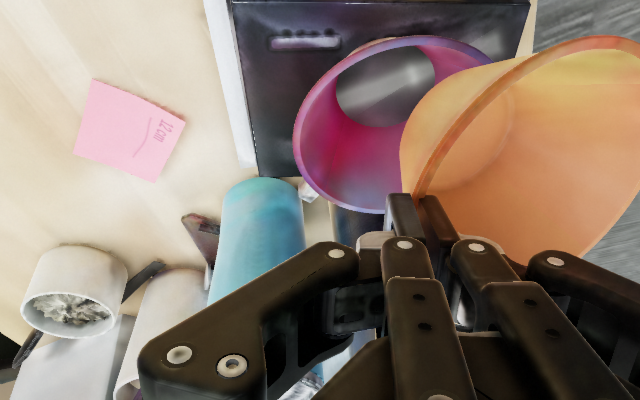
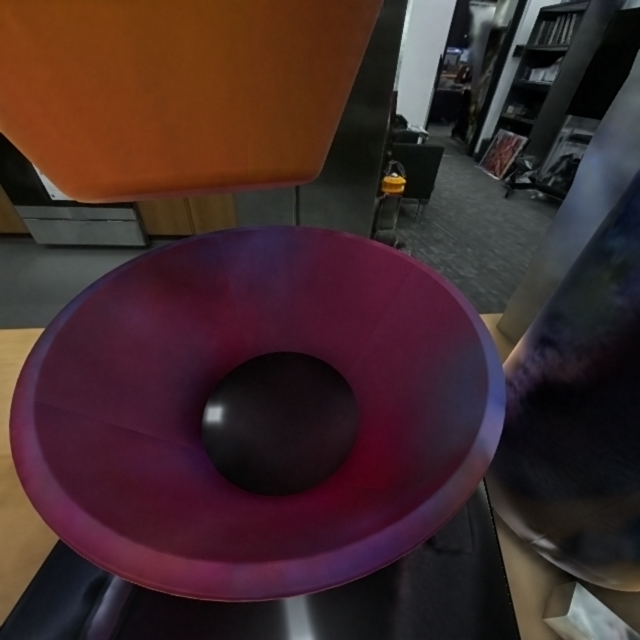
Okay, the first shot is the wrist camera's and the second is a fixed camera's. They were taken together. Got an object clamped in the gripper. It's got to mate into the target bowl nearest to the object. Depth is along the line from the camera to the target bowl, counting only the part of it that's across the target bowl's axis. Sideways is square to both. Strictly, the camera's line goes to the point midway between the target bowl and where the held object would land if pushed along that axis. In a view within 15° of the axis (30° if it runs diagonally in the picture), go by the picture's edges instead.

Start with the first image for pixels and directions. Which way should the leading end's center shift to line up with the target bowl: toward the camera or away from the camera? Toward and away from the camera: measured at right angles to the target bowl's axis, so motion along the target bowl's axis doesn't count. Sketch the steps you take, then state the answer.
The first image: leading end at (456, 132), target bowl at (402, 140)
The second image: leading end at (208, 192), target bowl at (280, 313)
Let g be the gap along the axis, d the offset away from the first image's camera, and s the offset to the right in the first image
s ≈ 26.5 mm
In the first image it looks 4.8 mm out along the axis: 0.66 g + 0.75 d - 0.06 s = 4.8
In the second image it looks -18.2 mm across the axis (right is positive): 0.99 d - 0.16 s = -18.2
Solving: g = 25.7 mm, d = -14.1 mm
Final answer: Away
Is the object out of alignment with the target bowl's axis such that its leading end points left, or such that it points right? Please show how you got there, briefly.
Leading end at (456, 132)
50 mm back along its center line: (530, 185)
If it were straight, that would be at (491, 208)
The difference has a component of 44.9 px right
At about 2.65 px/mm, that's 44.9 / 2.65 = 16.9 mm
Its rear end leans asin(16.9 / 50) = 20° that way, so its leading end points left
Final answer: Left
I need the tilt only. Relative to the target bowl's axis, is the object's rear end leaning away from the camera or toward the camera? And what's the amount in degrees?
Toward, 2°
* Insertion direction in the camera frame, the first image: [-0.08, -0.71, 0.69]
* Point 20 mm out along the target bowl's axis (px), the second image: (276, 251)
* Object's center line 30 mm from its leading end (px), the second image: (178, 58)
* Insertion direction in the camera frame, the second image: [-0.05, 0.75, 0.66]
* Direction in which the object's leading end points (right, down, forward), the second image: [0.09, 0.91, 0.40]
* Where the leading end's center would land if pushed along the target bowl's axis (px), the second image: (223, 270)
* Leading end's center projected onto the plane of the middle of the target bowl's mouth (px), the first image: (442, 101)
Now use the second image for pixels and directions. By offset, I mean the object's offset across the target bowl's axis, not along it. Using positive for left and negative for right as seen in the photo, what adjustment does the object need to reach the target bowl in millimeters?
-15.2 mm
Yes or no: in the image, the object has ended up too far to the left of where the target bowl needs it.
Yes
